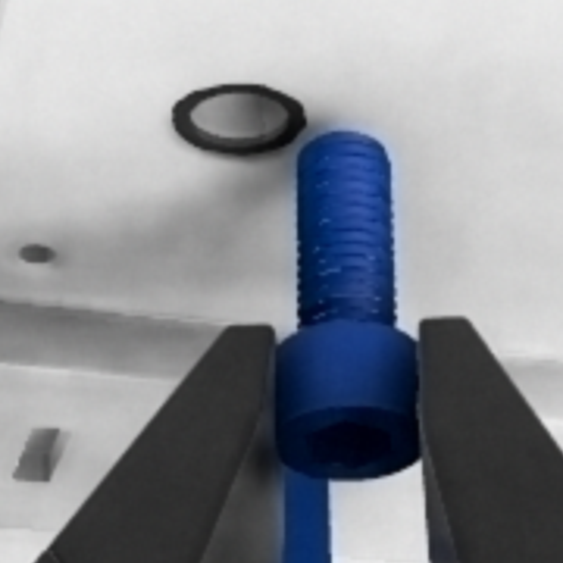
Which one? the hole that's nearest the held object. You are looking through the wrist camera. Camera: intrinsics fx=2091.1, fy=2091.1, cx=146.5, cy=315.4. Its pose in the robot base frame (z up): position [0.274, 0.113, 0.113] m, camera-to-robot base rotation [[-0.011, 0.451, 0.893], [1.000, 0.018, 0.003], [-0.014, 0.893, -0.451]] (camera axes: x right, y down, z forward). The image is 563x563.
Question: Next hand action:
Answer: Swing the held object's rear end 6° to the far side, pivoting on its leading end. Move the held object 9.0 mm left and 0.8 mm to the far side. Then slide it straight in.

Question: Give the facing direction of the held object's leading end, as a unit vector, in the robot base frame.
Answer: [0.10, 0.02, -0.99]

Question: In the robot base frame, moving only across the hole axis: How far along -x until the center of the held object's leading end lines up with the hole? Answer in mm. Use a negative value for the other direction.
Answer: -1.5

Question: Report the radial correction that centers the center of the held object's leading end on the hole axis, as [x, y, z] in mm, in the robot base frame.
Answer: [1.5, -8.9, 0.0]

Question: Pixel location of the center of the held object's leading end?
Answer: (343, 159)

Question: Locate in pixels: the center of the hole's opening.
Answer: (239, 120)

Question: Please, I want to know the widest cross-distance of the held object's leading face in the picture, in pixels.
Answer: 94

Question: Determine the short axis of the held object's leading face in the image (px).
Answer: 56

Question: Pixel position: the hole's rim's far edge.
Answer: (240, 146)

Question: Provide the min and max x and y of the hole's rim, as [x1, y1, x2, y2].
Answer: [189, 92, 288, 145]

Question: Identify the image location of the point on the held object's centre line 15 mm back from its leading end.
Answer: (346, 305)

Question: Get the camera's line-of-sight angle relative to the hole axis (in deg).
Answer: 58

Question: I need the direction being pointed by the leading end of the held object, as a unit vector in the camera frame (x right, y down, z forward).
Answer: [0.03, -0.84, 0.54]

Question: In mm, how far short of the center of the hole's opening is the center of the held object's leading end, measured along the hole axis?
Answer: 4.8 mm

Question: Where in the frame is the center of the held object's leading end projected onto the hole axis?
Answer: (239, 166)
